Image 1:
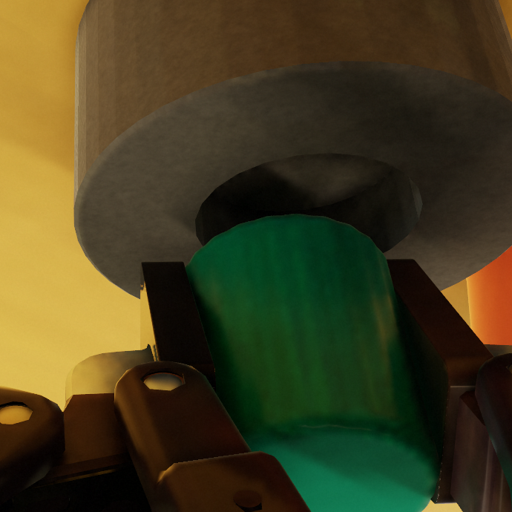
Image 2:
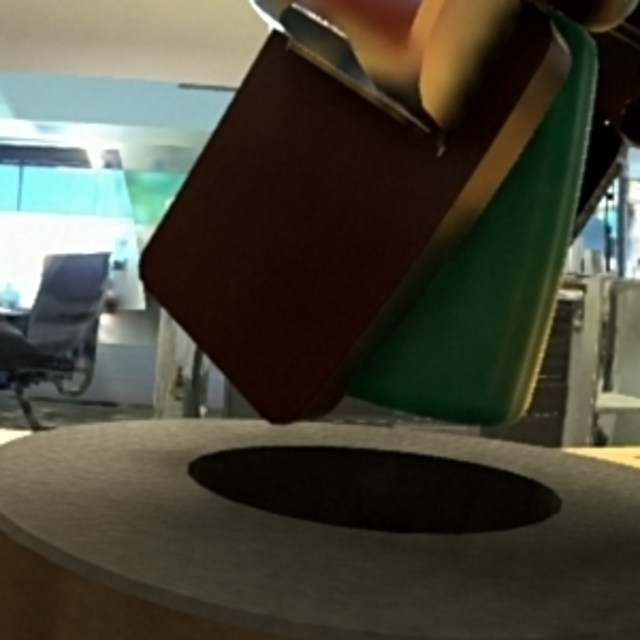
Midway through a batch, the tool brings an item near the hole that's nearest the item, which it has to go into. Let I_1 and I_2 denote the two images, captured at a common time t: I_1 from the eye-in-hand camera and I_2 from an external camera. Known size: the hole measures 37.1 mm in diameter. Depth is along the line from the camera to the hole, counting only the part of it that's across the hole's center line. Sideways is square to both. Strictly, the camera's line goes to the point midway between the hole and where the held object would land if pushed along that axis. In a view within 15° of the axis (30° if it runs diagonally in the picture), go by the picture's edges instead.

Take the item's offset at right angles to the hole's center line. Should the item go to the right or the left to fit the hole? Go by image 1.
It should go to the right.
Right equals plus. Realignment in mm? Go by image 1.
5.6 mm
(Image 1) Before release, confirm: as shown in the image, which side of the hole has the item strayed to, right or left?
Left
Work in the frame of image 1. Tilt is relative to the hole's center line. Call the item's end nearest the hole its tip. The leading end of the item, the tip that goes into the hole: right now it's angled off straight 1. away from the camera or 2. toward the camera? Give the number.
1
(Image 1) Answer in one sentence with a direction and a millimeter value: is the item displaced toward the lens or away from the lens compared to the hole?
It is displaced 3.2 mm away from the lens.
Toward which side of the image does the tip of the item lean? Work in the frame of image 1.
Left
